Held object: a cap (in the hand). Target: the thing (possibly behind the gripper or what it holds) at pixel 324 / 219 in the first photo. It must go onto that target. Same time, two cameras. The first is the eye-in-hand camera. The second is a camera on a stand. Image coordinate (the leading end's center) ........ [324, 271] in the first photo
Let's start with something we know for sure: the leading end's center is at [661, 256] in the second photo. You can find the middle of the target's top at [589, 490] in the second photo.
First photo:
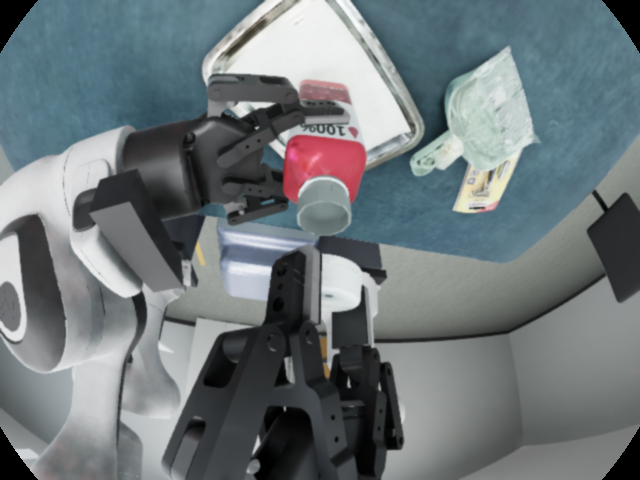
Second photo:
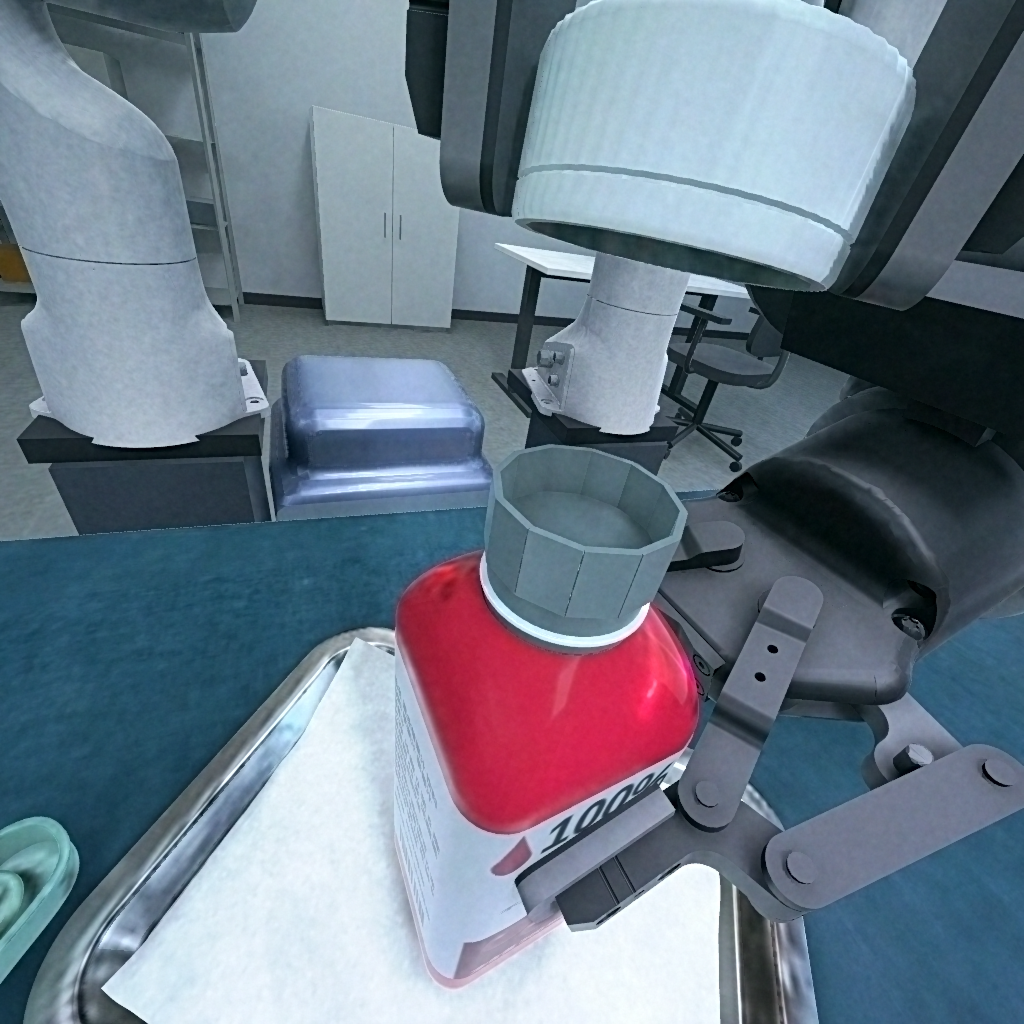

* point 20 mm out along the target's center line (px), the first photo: [324, 245]
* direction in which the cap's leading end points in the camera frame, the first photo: [0.11, -0.85, 0.52]
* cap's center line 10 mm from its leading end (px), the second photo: [690, 165]
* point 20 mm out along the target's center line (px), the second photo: [622, 381]
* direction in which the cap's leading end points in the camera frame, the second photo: [-0.20, 0.87, 0.45]
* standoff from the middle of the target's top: 37.2 mm
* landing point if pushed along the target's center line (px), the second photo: [590, 491]
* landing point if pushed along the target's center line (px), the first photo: [324, 219]
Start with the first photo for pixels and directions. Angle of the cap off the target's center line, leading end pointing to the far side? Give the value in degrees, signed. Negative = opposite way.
-4
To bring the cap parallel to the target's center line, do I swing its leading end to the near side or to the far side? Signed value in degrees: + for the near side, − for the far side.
-4
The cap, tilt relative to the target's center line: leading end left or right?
right
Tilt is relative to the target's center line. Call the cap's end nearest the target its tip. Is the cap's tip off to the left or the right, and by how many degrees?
The right, 6°
